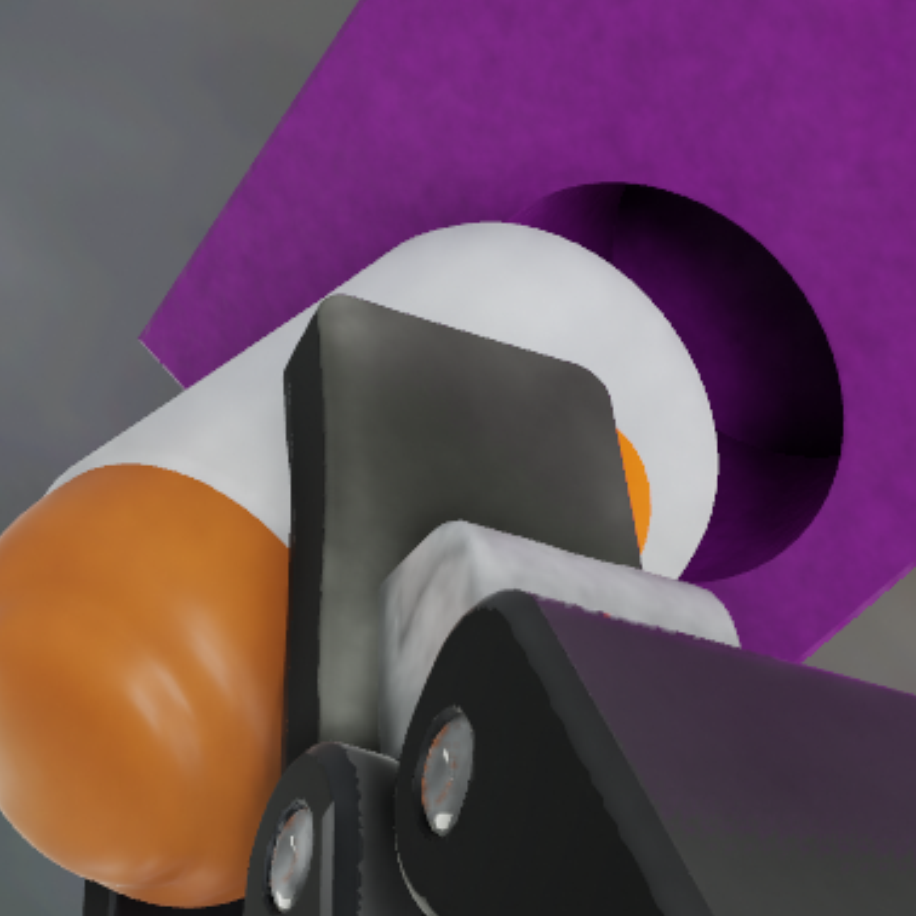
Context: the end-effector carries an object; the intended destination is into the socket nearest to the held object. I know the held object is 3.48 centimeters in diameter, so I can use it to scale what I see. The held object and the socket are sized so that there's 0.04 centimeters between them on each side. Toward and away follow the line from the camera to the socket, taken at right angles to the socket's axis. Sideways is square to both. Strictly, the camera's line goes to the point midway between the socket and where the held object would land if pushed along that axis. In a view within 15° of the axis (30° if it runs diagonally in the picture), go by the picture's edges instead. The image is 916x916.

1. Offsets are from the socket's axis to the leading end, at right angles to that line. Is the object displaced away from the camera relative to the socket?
Yes

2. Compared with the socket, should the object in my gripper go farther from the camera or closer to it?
It should go closer to the camera.

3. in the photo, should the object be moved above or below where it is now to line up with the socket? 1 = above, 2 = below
2

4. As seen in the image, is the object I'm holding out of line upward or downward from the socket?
upward
